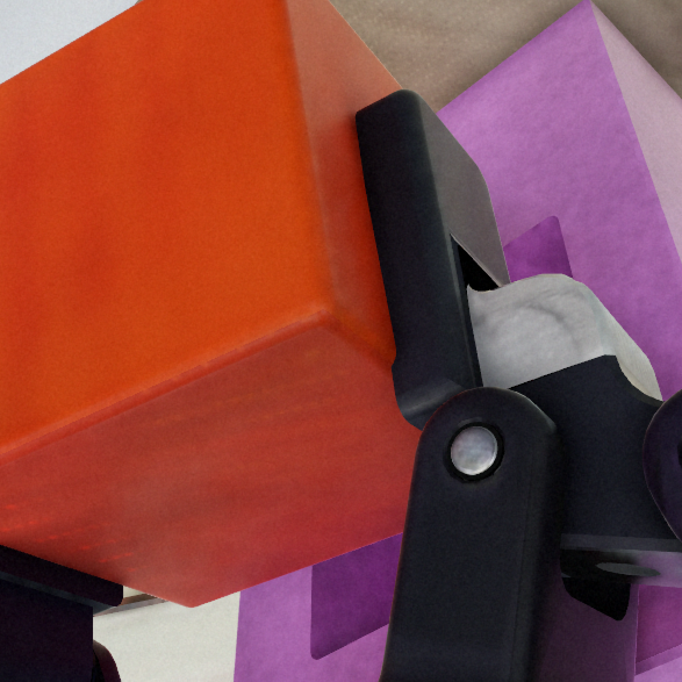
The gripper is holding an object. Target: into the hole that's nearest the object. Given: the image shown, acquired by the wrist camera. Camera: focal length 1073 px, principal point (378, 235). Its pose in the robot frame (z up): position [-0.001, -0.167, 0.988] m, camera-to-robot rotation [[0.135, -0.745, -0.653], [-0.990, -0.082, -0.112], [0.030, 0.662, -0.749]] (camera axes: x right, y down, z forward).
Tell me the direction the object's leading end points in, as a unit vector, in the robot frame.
[-0.76, -0.60, -0.24]
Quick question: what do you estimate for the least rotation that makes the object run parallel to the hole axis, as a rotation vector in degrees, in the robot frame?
[-11, 9, 12]
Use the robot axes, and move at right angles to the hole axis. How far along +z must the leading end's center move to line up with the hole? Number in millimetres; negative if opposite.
-1.7
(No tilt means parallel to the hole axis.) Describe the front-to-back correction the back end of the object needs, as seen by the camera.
Leaning away from the camera
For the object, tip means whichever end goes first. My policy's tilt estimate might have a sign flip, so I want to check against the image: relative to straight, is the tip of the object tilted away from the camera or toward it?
The tip is tilted away from the camera.
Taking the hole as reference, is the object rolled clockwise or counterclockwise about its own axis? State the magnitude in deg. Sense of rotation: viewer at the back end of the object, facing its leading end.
Clockwise, 2 degrees
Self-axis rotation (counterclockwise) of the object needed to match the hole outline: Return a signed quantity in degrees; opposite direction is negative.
2
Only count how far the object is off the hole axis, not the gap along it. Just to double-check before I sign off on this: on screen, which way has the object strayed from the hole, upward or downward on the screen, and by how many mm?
Downward, 2.2 mm
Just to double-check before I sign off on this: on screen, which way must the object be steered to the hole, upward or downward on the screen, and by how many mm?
Upward, 2.2 mm
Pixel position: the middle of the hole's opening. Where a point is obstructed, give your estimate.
(441, 424)
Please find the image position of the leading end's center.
(334, 372)
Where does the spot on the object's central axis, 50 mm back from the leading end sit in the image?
(86, 200)
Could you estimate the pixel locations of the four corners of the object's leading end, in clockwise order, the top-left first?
(178, 289), (463, 154), (548, 487), (193, 611)
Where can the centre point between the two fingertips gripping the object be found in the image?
(212, 219)
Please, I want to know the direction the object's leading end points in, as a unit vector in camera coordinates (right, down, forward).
[0.49, 0.45, 0.75]
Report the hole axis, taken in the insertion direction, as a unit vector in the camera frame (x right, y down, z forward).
[0.69, 0.53, 0.50]
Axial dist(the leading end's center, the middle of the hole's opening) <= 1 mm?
No
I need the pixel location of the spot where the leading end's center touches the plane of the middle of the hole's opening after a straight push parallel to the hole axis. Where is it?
(434, 438)
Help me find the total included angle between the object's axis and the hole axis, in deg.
19 degrees
